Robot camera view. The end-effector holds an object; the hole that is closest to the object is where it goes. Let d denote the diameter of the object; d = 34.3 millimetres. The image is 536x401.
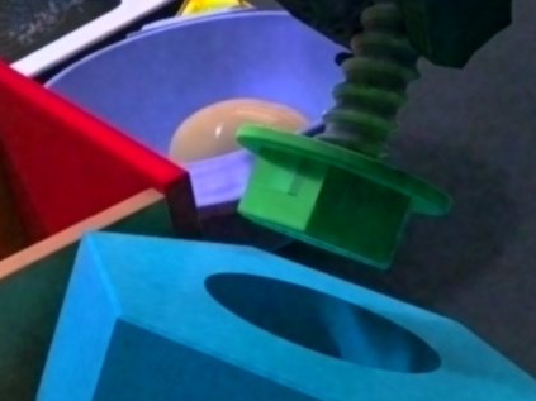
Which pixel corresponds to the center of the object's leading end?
(313, 241)

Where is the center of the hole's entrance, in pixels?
(321, 318)

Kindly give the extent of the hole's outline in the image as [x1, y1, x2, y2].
[204, 272, 441, 373]

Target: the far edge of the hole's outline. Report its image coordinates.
(328, 294)

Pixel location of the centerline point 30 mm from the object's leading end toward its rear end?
(385, 57)

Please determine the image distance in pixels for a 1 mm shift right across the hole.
6.7

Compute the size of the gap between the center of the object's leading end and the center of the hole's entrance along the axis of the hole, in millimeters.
9.7 mm

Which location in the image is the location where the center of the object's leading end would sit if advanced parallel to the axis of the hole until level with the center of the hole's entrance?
(292, 298)

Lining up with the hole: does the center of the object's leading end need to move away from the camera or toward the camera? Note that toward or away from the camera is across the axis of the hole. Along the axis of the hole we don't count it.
toward

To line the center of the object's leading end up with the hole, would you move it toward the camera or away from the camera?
toward

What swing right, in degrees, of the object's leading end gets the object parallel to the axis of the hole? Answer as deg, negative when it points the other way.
1

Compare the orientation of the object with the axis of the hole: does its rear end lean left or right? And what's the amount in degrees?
right, 1 deg

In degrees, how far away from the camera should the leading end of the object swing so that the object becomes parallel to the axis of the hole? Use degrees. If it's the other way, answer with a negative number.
12

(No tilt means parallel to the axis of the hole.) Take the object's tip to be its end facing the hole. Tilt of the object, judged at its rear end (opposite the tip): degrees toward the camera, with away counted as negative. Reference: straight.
-12°
